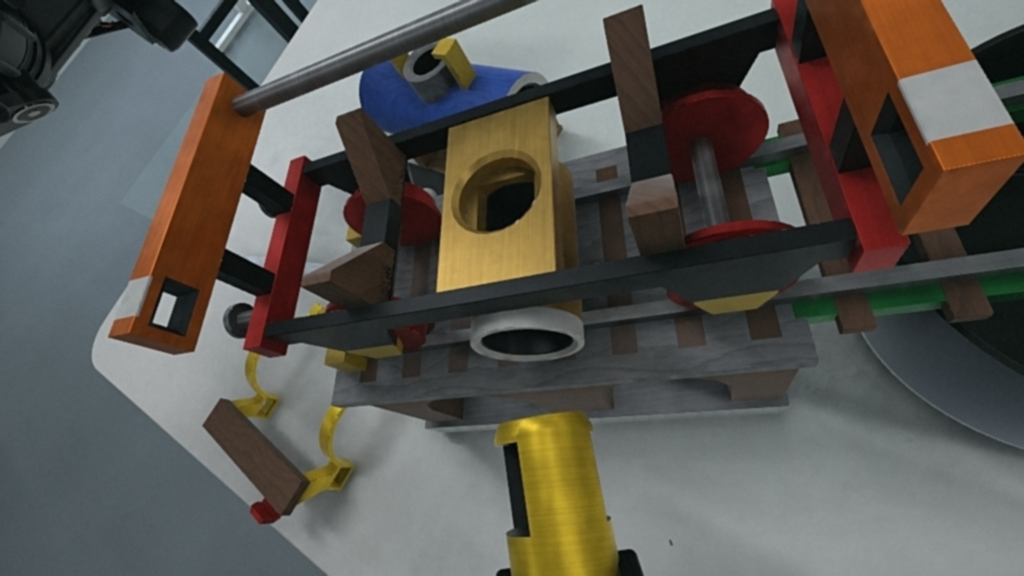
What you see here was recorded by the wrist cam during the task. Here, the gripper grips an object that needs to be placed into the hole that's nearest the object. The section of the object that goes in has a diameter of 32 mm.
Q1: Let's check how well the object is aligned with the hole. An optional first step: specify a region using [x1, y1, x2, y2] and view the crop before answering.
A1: [390, 196, 770, 576]
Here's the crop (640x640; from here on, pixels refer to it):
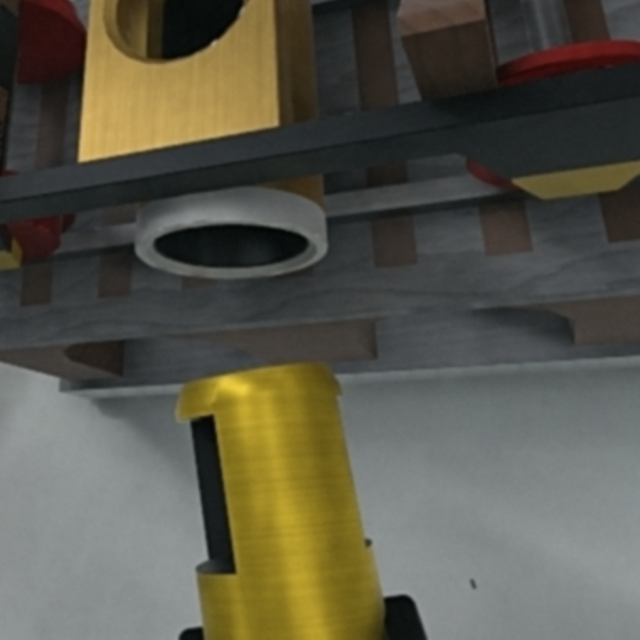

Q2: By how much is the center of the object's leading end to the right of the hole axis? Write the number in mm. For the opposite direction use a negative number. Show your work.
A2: Leading end at (254, 374), hole at (230, 251)
Gap along the axis ≈ 26.6 mm
Pushed straight in, it lands at (250, 243)
Its miss has a component of 19.9 px to the right
Scale that way ≈ 4.74 px/mm
Offset = 19.9 / 4.74 = 4.2 mm
Answer: 4.2

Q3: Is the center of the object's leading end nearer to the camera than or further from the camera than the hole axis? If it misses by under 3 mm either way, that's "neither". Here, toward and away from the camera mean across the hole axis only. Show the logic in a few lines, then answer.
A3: Leading end at (254, 374), hole at (230, 251)
Gap along the axis ≈ 26.6 mm
Pushed straight in, it lands at (250, 243)
Its miss has a component of 7.6 px nearer to the camera
Scale that way ≈ 1.4 px/mm
Offset = 7.6 / 1.4 = 5.4 mm
Answer: nearer

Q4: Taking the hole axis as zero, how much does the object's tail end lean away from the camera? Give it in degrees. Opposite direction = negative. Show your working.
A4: If it were straight, the object would be seen about 82° from end-on
It's seen about 86° from end-on
Its tail end leans 86 - 82 = 4° further from the camera, so its leading end points nearer to the camera
Answer: 4

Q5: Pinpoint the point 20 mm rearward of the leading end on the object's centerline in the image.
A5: (272, 485)

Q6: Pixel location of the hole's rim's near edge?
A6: (228, 224)

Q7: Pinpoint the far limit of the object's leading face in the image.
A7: (252, 380)

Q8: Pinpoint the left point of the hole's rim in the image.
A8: (148, 252)

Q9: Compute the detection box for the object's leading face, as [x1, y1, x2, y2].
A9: [178, 361, 329, 387]

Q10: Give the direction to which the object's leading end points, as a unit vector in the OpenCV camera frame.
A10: [-0.15, -0.93, 0.34]

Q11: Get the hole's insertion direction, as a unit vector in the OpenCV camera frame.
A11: [-0.01, -0.91, 0.40]
